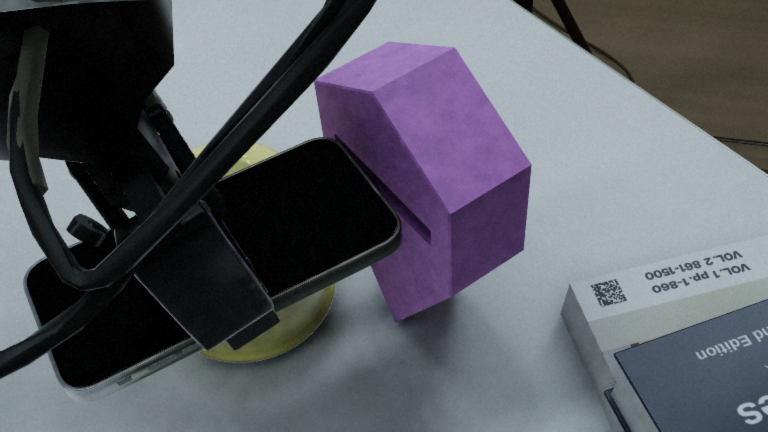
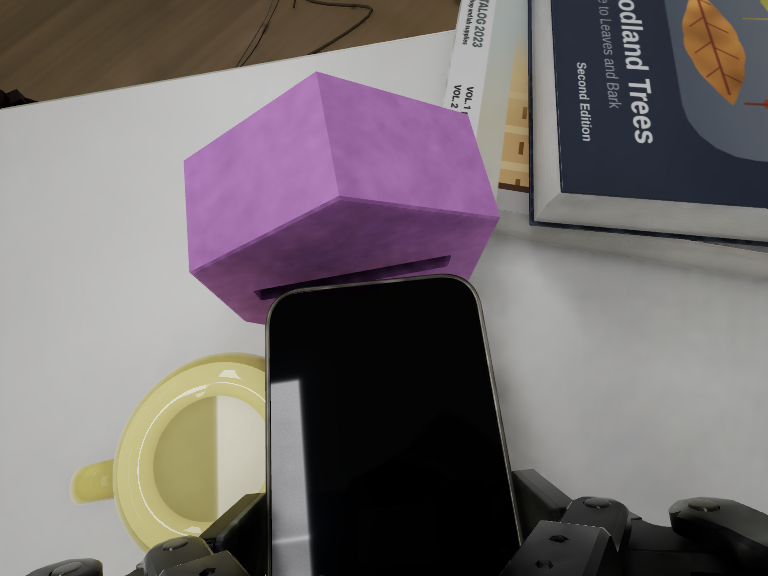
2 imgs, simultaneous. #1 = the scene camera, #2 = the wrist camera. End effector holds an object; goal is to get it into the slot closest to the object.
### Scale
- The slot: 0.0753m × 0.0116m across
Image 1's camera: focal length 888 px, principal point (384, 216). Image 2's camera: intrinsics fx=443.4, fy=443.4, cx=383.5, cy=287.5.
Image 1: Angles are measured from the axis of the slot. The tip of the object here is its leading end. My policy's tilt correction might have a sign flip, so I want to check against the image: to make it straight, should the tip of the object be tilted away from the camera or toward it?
The tip should be tilted away from the camera.
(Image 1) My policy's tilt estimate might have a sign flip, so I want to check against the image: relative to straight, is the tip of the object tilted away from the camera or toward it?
The tip is tilted toward the camera.
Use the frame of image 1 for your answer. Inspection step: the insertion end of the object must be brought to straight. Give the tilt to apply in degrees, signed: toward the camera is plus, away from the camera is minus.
-3°
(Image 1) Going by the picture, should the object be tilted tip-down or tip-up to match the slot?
tip-up
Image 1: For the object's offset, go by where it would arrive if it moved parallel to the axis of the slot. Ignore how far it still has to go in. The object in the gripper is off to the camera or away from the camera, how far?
To the camera, 13.5 mm.
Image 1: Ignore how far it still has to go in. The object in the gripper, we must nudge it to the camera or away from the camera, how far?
Away from the camera, 13.5 mm.
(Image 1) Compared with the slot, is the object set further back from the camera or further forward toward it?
Further forward
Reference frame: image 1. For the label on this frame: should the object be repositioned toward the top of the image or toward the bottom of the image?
Bottom
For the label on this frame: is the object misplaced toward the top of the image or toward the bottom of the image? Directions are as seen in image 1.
Top
